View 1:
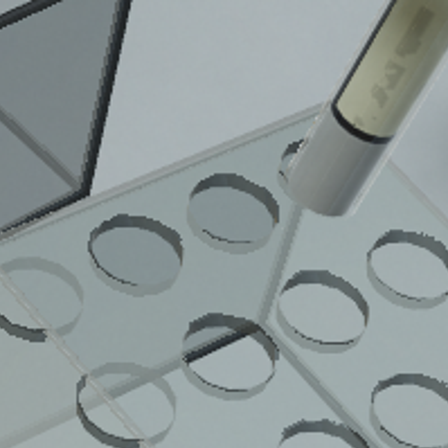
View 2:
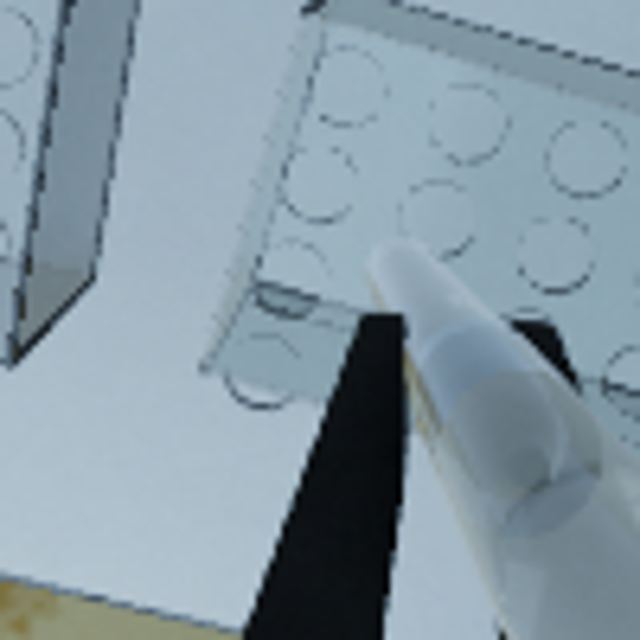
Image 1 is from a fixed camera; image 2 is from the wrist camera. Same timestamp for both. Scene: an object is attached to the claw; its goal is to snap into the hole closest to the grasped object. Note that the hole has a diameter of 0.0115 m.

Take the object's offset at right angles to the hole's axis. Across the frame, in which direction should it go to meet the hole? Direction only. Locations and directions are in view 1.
right

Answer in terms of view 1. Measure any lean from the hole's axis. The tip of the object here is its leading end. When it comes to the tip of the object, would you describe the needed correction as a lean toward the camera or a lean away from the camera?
Away

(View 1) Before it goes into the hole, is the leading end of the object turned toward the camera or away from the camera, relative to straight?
toward

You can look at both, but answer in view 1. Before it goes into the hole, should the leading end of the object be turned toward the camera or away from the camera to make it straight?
away

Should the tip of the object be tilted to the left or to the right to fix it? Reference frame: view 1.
The tip should be tilted to the right.
